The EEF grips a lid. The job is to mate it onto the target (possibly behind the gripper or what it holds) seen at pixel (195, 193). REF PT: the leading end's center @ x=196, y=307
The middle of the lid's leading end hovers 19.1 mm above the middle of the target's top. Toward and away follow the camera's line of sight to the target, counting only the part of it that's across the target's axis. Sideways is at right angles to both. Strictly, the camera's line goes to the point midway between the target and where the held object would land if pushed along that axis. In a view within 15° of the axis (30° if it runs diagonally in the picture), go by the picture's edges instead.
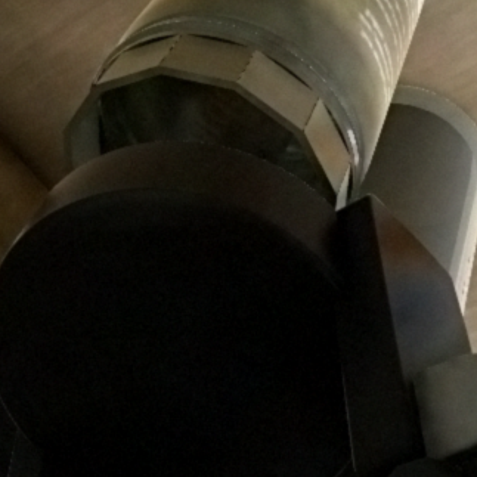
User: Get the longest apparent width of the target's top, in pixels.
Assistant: 288

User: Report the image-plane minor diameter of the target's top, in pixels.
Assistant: 211

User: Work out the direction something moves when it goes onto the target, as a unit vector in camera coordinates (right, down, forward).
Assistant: [0.28, -0.49, 0.82]

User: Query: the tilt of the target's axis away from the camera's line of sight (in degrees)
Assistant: 44.1

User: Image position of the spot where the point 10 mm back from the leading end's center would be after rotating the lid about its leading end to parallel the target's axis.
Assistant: x=169, y=362

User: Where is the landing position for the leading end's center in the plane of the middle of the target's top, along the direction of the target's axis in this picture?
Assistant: x=240, y=218

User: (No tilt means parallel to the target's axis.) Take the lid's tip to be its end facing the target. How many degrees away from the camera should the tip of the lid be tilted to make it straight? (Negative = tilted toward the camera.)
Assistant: -11.9°

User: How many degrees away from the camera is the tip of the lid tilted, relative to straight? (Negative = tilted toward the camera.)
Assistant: 11.9°

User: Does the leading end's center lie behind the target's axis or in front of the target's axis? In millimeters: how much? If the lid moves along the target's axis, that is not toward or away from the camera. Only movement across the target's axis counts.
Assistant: 0.3 mm behind

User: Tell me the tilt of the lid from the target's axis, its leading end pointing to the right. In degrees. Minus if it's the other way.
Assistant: -2.9

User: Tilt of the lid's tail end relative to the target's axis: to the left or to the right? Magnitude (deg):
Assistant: 2.9 deg right

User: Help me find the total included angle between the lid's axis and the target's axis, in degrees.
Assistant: 12.3
